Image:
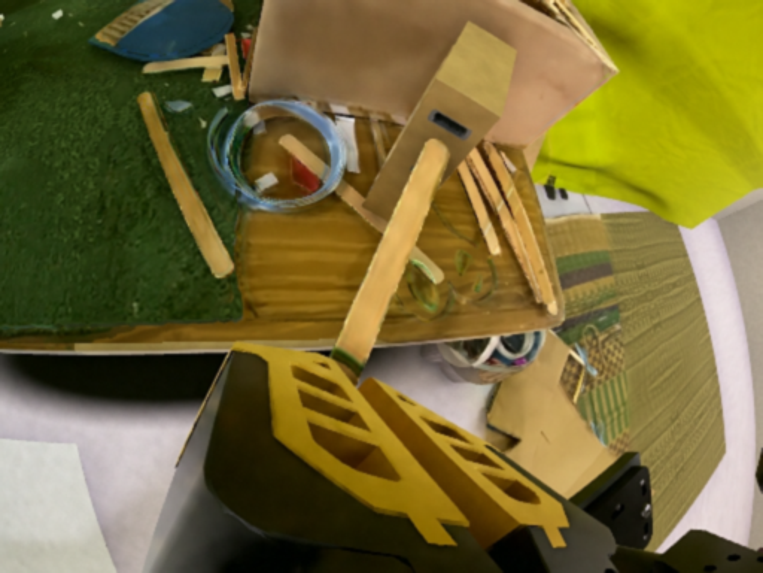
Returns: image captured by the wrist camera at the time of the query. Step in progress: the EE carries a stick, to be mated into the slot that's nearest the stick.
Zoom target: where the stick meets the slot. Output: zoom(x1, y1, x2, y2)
zoom(360, 70, 510, 220)
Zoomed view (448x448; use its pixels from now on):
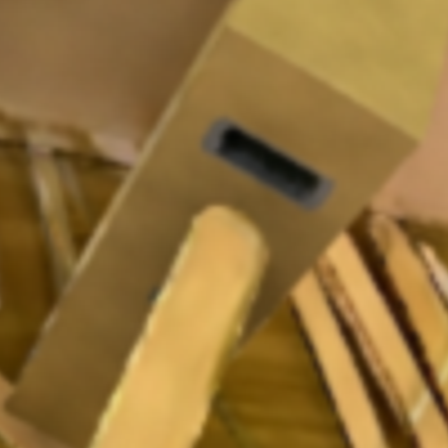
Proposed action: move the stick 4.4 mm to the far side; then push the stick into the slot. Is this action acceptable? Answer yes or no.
No. That move goes the wrong way. Tilt the stick's back end 6° to the near side, pivoting on its leading end. Roll it 9° counterclockwise, as seen from its back end. Move the stick 4.4 mm to the near side. Then slide it straight in.
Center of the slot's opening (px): (267, 164)
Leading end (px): (242, 216)
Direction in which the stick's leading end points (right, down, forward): [0.37, -0.88, 0.31]
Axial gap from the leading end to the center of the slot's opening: 5.4 mm
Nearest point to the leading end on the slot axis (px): (256, 192)
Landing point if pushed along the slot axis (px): (253, 189)
